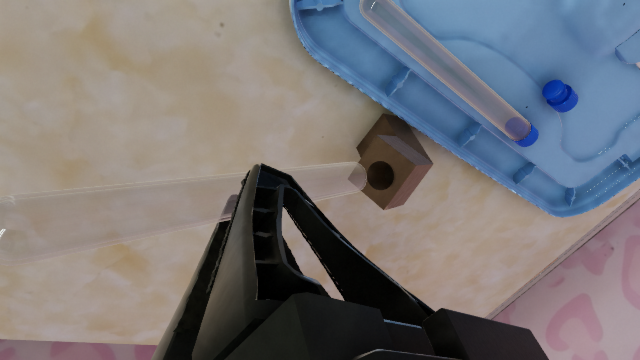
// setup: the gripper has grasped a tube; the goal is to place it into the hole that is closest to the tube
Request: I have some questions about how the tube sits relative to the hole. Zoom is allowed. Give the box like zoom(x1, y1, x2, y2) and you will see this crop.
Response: zoom(280, 100, 420, 240)
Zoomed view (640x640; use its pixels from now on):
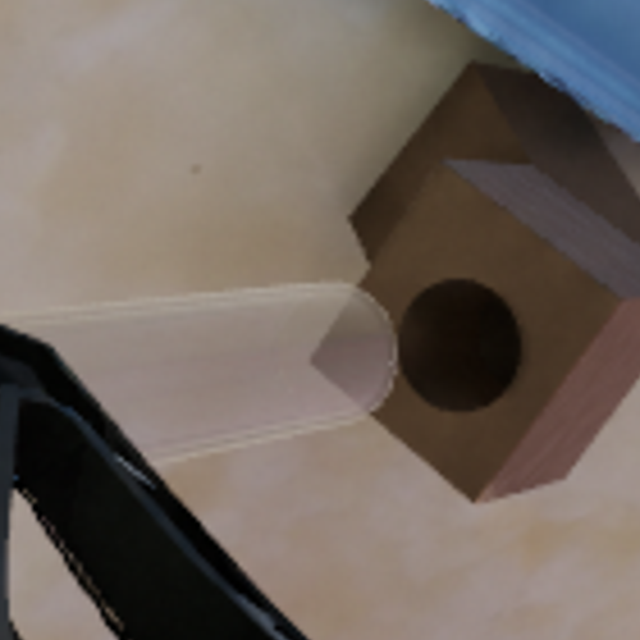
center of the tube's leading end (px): (333, 353)
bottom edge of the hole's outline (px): (466, 412)
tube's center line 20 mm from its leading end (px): (237, 368)
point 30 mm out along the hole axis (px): (340, 360)
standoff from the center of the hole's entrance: 28 mm
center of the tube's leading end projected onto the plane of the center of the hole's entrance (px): (444, 340)
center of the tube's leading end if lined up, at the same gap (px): (347, 359)
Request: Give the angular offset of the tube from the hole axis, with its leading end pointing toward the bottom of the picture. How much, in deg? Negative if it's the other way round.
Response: -1
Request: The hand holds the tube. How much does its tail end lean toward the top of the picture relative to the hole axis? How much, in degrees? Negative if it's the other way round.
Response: -1
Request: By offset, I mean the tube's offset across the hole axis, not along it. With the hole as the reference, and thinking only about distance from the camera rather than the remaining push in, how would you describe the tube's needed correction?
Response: Closer to the camera
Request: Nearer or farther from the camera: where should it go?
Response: nearer
